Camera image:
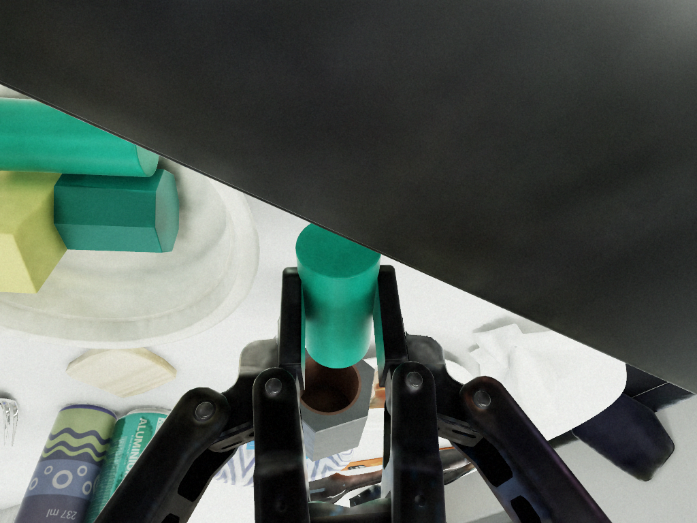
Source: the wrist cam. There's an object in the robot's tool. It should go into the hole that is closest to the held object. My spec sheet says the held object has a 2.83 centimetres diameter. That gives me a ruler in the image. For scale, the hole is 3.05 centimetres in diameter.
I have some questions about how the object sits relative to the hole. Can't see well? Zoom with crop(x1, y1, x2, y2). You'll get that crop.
crop(210, 210, 500, 500)
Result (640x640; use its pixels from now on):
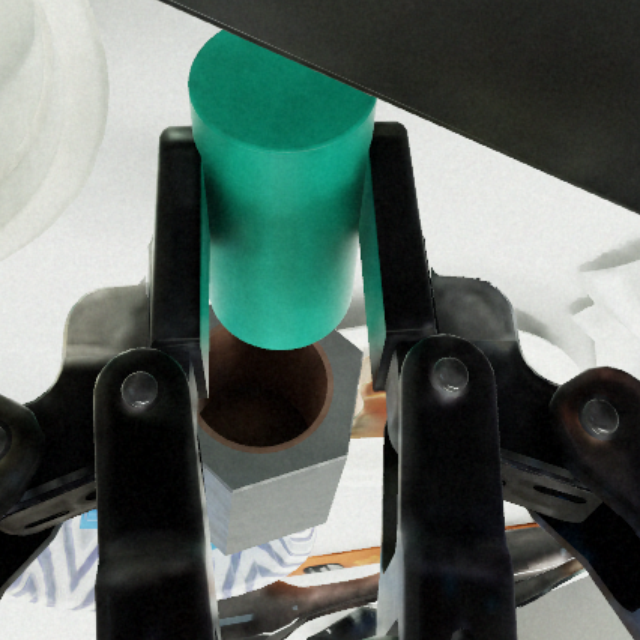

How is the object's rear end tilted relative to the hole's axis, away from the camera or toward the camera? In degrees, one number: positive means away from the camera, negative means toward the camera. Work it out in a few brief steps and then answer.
If it were straight, the object would be seen about 32° from end-on
It's seen about 31° from end-on
Its rear end leans 32 - 31 = 1° toward the camera, so its leading end points away from the camera
Answer: -1

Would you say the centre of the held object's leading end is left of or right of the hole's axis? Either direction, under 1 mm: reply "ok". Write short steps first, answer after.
Leading end at (280, 284), hole at (259, 380)
Gap along the axis ≈ 36.0 mm
Pushed straight in, it lands at (267, 371)
Its miss has a component of 7.2 px right
Scale that way ≈ 4.48 px/mm
Offset = 7.2 / 4.48 = 1.6 mm
Answer: Right

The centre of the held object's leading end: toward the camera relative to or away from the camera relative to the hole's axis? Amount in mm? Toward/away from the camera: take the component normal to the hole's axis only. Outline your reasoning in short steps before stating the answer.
Leading end at (280, 284), hole at (259, 380)
Gap along the axis ≈ 36.0 mm
Pushed straight in, it lands at (267, 371)
Its miss has a component of 9.5 px away from the camera
Scale that way ≈ 4.14 px/mm
Offset = 9.5 / 4.14 = 2.3 mm
Answer: Away, 2.3 mm

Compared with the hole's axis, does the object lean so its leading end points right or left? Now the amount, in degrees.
Right, 4°

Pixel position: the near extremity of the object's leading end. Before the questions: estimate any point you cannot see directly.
(271, 350)

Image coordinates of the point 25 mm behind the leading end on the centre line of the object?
(281, 211)

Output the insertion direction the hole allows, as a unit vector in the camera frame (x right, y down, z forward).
[-0.10, 0.67, 0.73]

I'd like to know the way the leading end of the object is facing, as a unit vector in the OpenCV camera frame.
[-0.03, 0.65, 0.76]

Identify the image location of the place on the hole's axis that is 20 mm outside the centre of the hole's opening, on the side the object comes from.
(265, 335)

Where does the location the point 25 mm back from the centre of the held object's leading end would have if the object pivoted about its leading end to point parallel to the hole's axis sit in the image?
(292, 208)
